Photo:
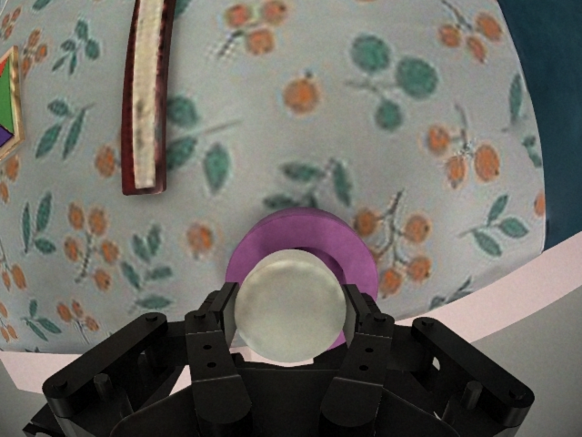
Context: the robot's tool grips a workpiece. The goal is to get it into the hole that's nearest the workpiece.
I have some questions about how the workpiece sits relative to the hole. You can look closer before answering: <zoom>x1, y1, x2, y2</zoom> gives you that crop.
<zoom>200, 170, 380, 350</zoom>
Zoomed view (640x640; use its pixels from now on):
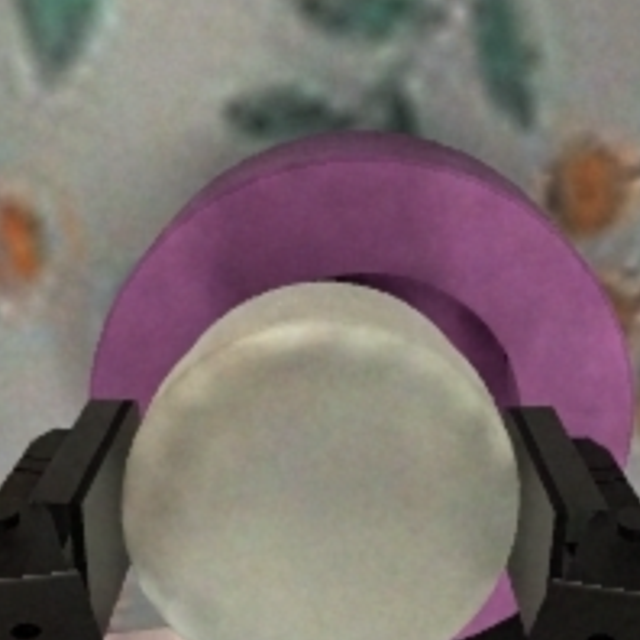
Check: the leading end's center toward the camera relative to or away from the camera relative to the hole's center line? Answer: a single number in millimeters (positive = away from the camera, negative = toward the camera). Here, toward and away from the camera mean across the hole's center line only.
-8.3
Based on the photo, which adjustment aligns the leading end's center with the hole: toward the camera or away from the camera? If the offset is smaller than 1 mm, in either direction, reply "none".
Away
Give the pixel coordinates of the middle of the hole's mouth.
(361, 433)
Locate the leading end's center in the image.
(320, 438)
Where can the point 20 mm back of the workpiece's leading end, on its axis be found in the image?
(317, 492)
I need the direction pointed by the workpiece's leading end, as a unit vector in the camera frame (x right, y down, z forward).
[0.02, -0.15, 0.99]
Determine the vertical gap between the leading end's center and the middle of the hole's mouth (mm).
21.0 mm
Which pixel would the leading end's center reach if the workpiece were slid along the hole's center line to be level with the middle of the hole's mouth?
(323, 389)
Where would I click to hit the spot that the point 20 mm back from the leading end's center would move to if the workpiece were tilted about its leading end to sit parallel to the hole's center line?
(316, 495)
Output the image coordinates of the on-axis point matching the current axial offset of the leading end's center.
(363, 485)
